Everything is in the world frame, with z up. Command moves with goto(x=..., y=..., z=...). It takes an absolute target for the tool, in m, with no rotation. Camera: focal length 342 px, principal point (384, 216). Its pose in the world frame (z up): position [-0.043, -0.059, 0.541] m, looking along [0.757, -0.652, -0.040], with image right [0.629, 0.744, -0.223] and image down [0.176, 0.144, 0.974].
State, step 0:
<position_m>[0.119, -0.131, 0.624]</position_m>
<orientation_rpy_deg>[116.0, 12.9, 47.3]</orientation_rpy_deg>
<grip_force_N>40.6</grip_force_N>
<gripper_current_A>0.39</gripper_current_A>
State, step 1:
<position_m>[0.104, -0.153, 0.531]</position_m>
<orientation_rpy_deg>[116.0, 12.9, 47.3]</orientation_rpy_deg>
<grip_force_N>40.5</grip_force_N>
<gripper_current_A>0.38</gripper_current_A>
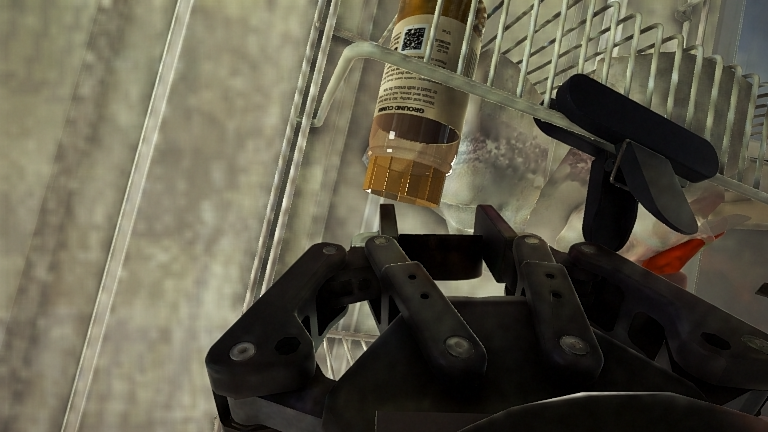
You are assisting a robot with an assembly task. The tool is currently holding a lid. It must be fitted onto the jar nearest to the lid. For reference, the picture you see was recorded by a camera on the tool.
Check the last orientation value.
[116.0, 12.9, 47.3]

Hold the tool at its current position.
goto(x=0.104, y=-0.153, z=0.531)
